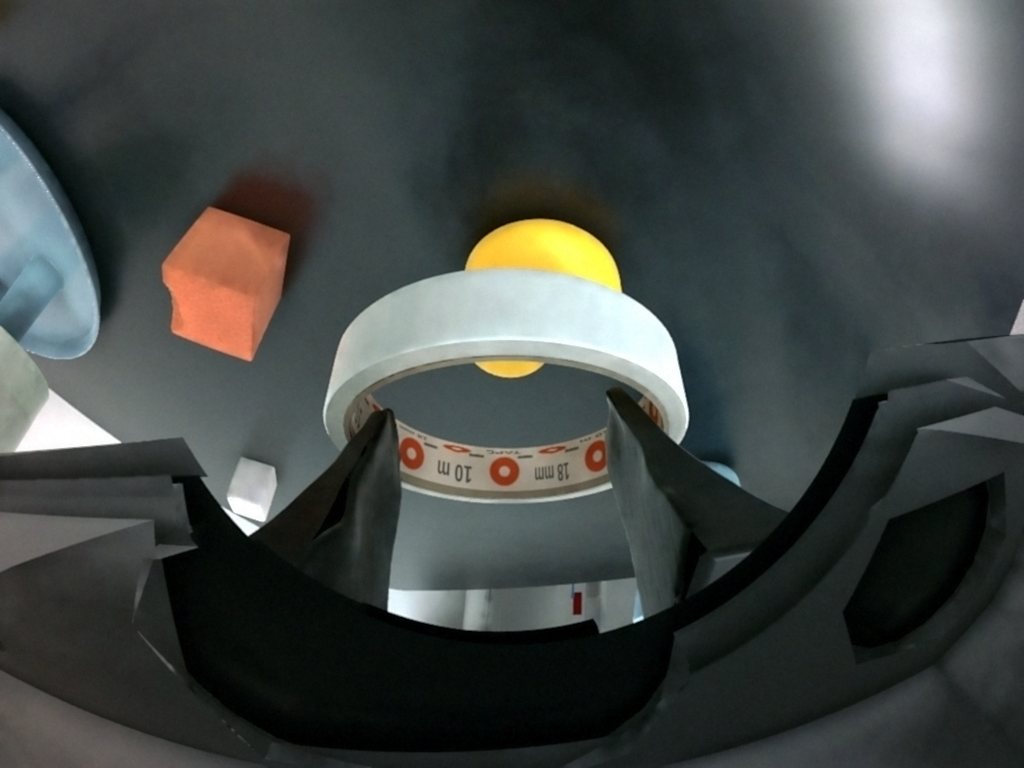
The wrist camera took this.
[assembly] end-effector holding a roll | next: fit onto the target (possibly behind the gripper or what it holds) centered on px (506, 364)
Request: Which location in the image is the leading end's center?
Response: (506, 387)
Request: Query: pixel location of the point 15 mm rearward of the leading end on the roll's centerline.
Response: (506, 438)
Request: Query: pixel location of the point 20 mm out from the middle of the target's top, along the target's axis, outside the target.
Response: (500, 426)
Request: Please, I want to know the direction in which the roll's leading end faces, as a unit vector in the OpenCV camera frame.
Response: [0.00, -0.85, 0.53]
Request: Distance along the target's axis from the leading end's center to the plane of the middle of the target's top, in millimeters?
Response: 7.7 mm
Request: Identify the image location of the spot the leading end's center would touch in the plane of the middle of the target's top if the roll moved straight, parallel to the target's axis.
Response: (508, 364)
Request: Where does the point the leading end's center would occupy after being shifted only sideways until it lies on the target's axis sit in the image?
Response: (504, 387)
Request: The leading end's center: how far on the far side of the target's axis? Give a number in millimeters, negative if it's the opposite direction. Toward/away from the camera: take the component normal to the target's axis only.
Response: -0.1
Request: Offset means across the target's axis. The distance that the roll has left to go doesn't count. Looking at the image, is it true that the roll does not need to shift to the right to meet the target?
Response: Yes
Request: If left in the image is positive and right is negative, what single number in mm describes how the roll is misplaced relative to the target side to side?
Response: -0.6 mm
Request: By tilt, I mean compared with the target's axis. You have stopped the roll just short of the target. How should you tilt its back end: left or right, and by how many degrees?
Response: Left, 4.0°
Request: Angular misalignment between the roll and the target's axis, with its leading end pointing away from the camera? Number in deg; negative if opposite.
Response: -5.2
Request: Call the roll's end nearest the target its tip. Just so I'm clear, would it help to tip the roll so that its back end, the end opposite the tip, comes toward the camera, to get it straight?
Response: Yes
